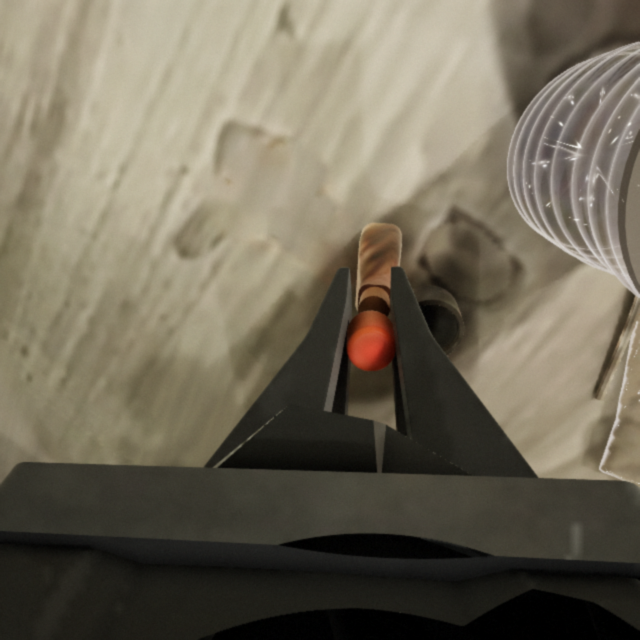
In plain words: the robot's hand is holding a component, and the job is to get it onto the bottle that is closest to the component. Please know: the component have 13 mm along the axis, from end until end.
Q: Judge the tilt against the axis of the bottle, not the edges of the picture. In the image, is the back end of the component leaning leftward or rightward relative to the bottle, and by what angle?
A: Rightward, 3°
